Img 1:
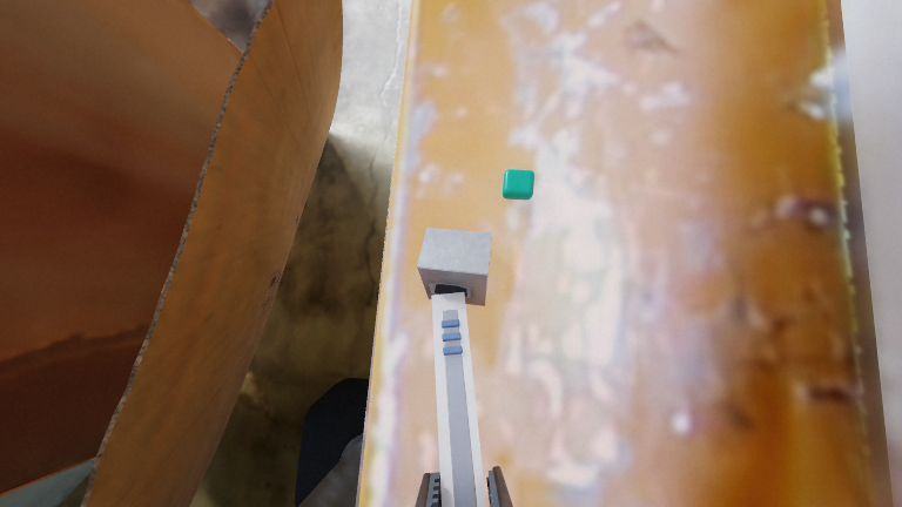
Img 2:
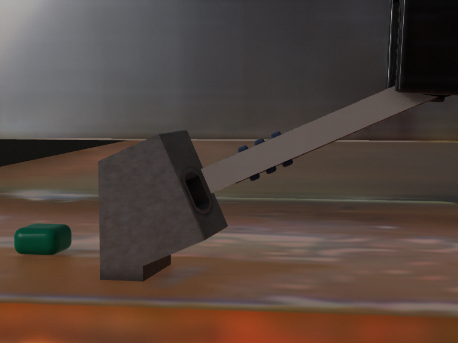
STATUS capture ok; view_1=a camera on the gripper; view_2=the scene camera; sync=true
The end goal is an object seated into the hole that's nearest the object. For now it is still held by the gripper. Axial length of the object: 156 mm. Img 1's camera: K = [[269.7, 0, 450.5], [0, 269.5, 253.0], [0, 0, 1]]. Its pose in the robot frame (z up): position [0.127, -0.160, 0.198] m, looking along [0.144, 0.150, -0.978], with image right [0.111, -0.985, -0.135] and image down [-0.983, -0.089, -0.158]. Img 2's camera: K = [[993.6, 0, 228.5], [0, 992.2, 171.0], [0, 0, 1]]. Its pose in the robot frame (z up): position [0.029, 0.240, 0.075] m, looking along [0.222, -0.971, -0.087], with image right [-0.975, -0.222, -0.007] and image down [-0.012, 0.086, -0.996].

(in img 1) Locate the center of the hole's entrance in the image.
[449, 290]

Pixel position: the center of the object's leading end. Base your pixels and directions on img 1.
[448, 297]

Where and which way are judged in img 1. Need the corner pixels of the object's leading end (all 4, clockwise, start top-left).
[431, 295], [464, 291], [464, 298], [433, 302]

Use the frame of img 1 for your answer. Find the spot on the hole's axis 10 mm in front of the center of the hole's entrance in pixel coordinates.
[447, 306]

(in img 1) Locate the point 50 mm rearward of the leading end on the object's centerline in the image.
[456, 390]

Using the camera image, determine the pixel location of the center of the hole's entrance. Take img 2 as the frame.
[197, 190]

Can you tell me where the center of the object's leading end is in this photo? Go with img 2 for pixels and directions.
[206, 181]

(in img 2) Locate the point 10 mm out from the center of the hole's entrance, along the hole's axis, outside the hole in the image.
[219, 181]

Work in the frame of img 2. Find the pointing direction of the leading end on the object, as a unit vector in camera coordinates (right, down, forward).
[-0.92, 0.39, 0.00]

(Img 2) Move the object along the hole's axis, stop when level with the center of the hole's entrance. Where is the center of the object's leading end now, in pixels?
[195, 186]

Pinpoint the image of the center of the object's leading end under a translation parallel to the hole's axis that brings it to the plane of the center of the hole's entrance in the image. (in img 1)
[449, 289]

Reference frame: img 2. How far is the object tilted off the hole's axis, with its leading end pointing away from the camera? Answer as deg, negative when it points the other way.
-14

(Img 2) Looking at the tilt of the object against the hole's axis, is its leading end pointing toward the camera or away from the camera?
Toward

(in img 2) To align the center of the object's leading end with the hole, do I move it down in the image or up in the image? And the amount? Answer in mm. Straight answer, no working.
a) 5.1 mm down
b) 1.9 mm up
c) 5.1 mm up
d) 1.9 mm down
d

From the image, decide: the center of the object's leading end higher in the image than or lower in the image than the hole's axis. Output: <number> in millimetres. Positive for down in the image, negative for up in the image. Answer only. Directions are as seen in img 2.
-1.9

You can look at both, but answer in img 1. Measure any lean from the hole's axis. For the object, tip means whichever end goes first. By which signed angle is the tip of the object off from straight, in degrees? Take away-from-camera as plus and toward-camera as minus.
+2°

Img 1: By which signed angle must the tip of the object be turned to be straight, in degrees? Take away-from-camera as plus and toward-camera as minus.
-2°
